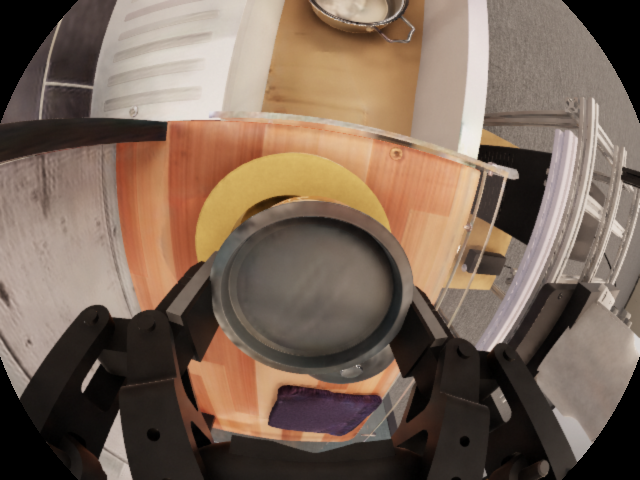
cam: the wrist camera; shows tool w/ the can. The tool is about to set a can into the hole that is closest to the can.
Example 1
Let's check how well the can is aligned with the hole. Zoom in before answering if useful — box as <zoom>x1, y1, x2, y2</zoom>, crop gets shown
<zoom>190, 90, 520, 420</zoom>
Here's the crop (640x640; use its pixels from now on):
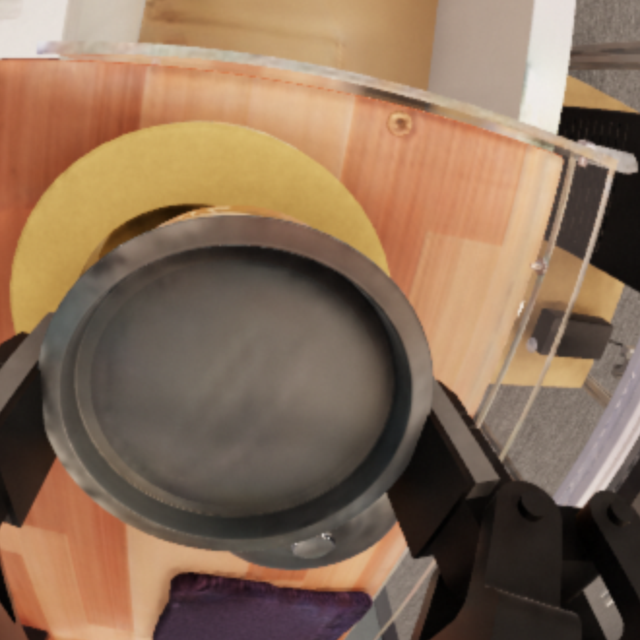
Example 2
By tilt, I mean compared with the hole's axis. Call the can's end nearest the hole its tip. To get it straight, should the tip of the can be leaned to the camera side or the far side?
Lean it 3° to the camera side.
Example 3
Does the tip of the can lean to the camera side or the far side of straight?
It leans to the far side, by 3°.
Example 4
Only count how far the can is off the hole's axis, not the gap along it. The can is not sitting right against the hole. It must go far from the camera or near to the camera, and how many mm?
Far from the camera, by 6 mm.
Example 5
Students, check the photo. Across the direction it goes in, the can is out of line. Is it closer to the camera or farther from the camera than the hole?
Closer
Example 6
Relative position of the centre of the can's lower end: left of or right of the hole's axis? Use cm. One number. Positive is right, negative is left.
1.0
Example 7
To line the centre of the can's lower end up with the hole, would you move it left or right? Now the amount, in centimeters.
1.0 cm left
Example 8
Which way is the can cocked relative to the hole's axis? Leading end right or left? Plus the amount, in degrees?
0°
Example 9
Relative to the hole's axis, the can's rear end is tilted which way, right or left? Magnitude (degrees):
0°
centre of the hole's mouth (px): [195, 331]
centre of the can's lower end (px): [234, 342]
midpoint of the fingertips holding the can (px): [232, 370]
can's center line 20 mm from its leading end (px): [234, 389]
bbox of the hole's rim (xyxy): [72, 204, 323, 430]
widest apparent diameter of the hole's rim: 251 px
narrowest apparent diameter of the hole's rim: 225 px
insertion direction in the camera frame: [-0.03, -0.38, 0.93]
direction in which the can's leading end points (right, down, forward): [-0.04, -0.32, 0.95]
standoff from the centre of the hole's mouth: 1.5 cm
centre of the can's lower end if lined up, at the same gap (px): [189, 361]
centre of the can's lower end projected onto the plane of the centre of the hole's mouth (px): [234, 314]
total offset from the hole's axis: 1.1 cm
